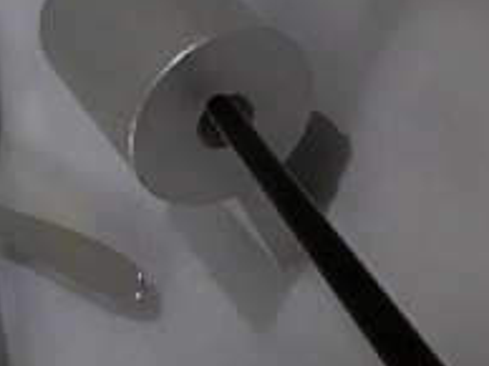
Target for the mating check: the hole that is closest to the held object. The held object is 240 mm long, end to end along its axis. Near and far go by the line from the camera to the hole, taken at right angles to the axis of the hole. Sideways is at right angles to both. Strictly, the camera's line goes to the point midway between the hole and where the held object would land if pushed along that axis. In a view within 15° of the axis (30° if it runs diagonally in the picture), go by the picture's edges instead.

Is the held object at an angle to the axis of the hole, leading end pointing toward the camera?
No
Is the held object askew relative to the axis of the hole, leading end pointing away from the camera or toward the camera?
Away
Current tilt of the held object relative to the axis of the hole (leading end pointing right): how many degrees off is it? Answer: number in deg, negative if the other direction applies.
5
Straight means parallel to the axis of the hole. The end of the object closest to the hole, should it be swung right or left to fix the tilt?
It should be swung left.
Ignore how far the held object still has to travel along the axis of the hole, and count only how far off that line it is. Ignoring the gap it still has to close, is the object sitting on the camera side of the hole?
Yes
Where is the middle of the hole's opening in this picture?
(225, 121)
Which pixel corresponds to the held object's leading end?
(216, 103)
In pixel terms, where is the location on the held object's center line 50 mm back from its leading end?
(367, 304)
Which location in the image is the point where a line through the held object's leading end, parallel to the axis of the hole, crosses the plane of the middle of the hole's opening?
(208, 95)
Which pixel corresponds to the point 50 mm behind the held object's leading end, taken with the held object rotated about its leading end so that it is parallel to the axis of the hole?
(416, 306)
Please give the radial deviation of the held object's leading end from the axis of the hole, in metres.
0.0072 m
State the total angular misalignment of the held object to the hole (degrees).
9°
